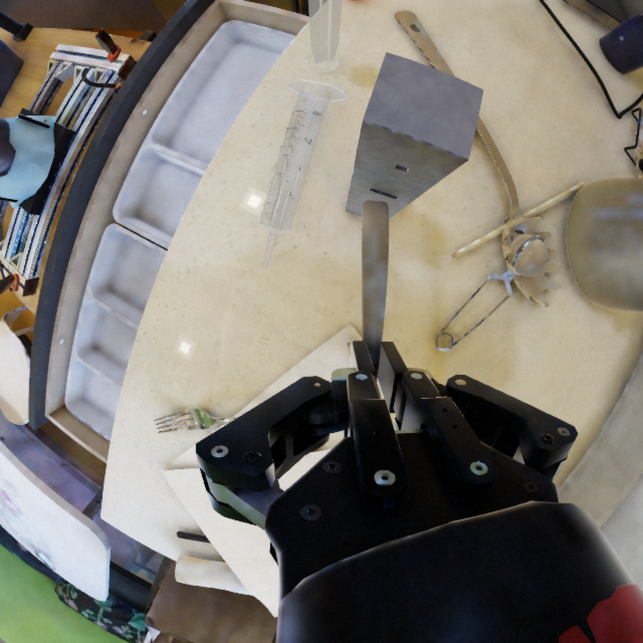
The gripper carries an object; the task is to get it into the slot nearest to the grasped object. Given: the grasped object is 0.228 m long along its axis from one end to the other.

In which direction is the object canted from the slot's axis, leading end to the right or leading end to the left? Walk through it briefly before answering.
Leading end at [375, 200]
50 mm back along its center line: [373, 291]
If it were straight, that would be at [348, 286]
The difference has a component of 25.8 px to the right
At about 1.85 px/mm, that's 25.8 / 1.85 = 13.9 mm
Its back end leans asin(13.9 / 50) = 16° that way, so its leading end points to the left
So: left

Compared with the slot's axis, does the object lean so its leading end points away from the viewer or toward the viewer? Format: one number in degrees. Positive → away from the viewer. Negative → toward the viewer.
5

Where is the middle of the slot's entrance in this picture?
[383, 193]

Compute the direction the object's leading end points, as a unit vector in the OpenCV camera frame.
[0.03, -1.00, -0.09]

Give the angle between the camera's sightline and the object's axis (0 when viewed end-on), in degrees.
73 degrees

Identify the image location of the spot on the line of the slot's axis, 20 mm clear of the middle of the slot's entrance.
[373, 225]

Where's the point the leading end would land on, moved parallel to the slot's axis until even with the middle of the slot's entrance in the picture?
[379, 188]

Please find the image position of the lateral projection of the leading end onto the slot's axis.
[379, 205]
